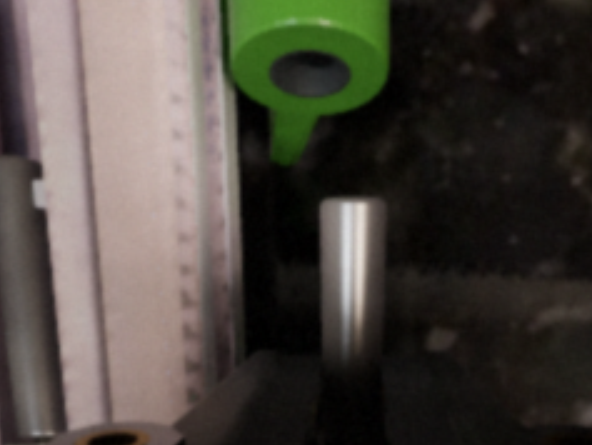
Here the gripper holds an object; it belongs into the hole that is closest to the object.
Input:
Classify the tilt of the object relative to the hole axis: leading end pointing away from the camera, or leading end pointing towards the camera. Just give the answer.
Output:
Towards
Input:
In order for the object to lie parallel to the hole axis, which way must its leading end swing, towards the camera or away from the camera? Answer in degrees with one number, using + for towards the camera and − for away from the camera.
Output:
-14
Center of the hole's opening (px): (310, 75)
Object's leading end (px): (353, 198)
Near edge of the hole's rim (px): (308, 52)
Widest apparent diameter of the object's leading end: 66 px
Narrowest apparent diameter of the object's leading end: 7 px
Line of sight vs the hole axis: 63 degrees
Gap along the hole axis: 17.7 mm
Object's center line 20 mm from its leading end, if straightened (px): (353, 334)
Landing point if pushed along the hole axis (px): (353, 68)
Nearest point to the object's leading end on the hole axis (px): (311, 202)
